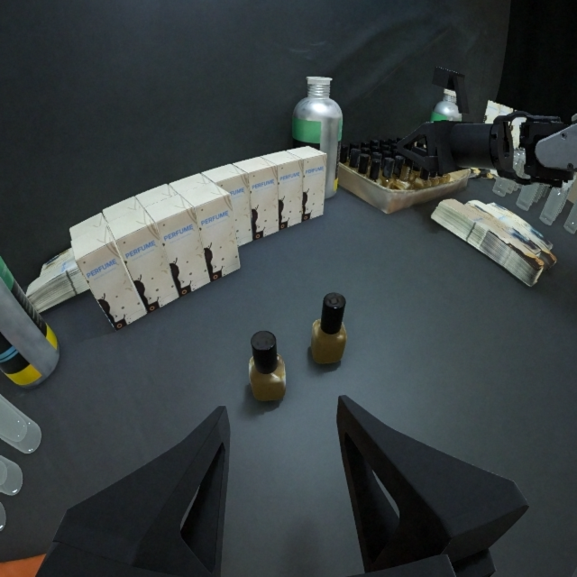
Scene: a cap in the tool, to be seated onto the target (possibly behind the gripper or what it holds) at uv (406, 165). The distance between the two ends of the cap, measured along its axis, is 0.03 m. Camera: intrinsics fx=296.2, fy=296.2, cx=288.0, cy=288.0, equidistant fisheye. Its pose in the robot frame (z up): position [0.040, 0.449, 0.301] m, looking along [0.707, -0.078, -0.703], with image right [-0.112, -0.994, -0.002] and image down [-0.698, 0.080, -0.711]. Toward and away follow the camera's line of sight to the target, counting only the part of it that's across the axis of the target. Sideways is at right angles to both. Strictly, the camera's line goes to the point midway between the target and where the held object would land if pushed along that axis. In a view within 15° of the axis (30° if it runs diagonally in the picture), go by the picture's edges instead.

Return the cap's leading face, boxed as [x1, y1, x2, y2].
[400, 154, 410, 158]
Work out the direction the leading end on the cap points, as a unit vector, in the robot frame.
[0.02, 0.00, -1.00]
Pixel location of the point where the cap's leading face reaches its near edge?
[405, 157]
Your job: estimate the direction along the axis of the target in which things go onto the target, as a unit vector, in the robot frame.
[0.00, 0.00, -1.00]
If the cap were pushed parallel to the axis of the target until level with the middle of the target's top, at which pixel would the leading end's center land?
[403, 164]
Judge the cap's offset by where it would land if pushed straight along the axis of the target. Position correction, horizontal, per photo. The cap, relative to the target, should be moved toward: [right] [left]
Right
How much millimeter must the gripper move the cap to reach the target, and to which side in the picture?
4.0 mm to the right
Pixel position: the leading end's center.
[405, 156]
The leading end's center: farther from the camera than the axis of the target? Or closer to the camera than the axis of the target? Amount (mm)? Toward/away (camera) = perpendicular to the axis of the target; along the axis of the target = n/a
Unclear from this view: somewhere between 4.0 mm closer and 17.0 mm farther. A closer look or another angle would help.
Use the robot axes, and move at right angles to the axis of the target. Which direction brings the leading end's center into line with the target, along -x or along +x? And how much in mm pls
Unclear from this view: somewhere between 8.0 mm -x and 4.0 mm +x. I'd look again from closer, or from another side.
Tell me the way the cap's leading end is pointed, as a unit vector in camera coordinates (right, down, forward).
[0.00, 0.69, 0.72]
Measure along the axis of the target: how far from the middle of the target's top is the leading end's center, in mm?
13.7 mm
